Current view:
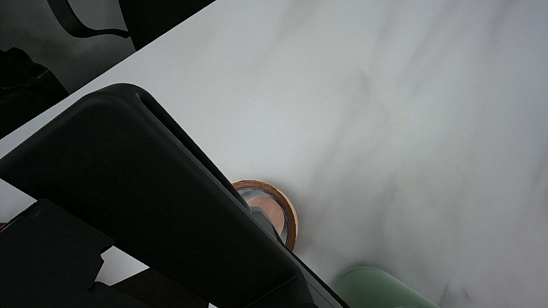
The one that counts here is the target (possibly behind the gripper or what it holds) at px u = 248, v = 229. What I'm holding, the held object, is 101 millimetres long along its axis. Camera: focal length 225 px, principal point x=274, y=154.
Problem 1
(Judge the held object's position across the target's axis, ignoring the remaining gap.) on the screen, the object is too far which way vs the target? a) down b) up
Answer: b

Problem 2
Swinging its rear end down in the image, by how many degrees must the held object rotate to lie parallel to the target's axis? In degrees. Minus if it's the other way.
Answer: -7.2

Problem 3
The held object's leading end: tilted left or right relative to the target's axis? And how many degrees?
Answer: 3.0° right
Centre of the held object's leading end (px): x=261, y=219
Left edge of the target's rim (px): x=209, y=228
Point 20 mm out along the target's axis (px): x=243, y=232
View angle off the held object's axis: 16.7°
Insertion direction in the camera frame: [0.11, 0.20, 0.97]
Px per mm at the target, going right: 1.0
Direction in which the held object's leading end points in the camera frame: [0.16, 0.08, 0.98]

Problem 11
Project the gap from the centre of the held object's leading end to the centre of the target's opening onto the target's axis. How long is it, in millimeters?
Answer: Hard to tell when looking along the axis: probably 2 to 26 mm. A side view would settle it.
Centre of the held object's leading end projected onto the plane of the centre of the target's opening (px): x=262, y=218
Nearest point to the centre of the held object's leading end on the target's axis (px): x=246, y=230
